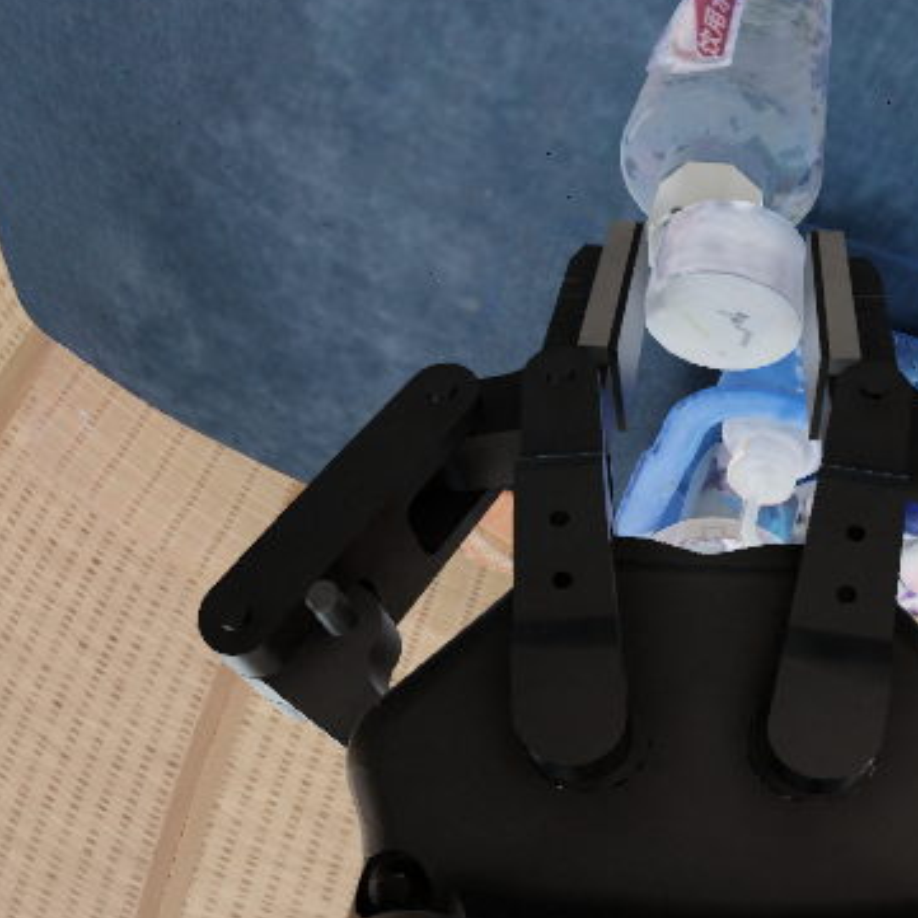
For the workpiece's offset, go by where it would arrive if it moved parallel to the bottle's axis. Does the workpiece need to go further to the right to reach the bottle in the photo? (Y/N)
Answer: N

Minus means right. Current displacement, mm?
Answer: -7.6 mm

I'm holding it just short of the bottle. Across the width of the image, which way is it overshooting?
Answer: To the right.

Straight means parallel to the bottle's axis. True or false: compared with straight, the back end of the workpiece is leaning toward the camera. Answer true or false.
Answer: false

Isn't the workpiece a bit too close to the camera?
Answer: Yes

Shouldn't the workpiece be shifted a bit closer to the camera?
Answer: No
